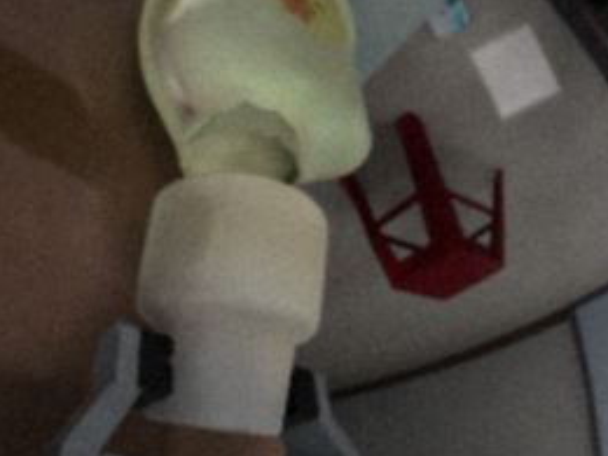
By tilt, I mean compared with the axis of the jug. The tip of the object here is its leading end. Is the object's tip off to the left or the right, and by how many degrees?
The right, 3°
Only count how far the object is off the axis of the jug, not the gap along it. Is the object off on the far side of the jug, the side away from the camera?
No
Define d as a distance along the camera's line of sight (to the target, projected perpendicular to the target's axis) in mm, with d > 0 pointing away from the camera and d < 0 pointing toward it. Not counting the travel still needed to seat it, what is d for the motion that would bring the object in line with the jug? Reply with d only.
18.8
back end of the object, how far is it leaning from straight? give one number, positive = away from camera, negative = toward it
+6°
